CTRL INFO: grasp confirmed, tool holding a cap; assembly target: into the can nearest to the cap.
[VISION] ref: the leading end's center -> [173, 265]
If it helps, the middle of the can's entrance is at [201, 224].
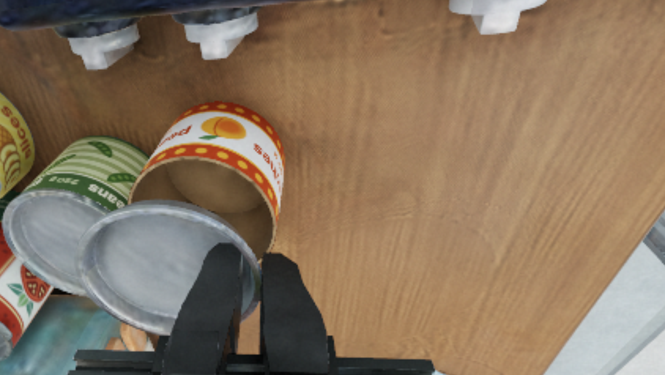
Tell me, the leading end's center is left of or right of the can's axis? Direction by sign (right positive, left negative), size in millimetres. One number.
-4.4

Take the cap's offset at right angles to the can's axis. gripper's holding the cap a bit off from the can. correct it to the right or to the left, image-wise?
to the right

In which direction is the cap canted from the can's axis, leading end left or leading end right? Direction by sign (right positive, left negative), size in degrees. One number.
-5

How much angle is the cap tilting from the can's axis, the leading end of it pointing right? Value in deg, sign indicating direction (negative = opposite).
-5
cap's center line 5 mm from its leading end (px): [170, 275]
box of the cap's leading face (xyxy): [92, 198, 254, 315]
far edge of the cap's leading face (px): [156, 311]
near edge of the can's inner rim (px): [224, 165]
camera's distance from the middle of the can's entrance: 17.1 cm
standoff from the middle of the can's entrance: 30.3 mm
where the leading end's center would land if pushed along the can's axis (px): [192, 216]
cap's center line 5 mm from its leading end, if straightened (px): [169, 274]
